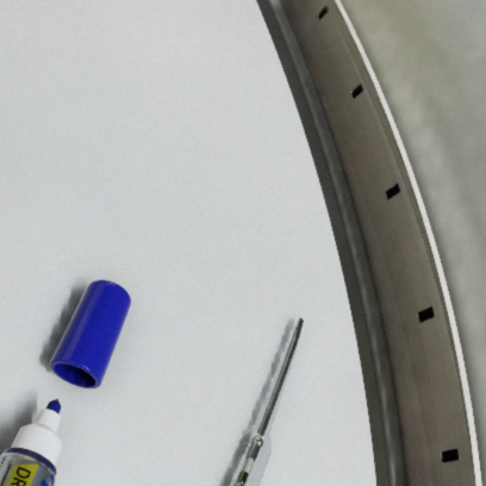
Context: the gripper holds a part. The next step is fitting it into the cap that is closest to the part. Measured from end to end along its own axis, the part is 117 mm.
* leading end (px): (57, 398)
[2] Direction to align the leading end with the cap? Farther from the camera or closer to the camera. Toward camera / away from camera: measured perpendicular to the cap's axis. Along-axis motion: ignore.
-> farther
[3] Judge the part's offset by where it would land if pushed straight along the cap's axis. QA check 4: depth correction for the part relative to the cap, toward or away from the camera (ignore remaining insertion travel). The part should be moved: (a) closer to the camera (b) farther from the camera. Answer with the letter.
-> b
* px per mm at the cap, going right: 2.9
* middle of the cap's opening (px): (74, 375)
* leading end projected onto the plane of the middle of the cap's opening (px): (71, 366)
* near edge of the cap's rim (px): (78, 367)
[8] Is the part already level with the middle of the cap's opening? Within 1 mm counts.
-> no
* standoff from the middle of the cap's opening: 12.2 mm
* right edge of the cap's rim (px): (95, 384)
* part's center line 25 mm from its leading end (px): (30, 462)
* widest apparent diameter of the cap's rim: 44 px
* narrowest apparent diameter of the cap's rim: 17 px
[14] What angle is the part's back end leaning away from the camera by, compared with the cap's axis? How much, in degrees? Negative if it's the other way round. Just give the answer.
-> -12
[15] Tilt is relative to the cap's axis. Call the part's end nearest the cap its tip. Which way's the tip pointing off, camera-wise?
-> Away from the camera.
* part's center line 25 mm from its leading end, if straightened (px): (27, 466)
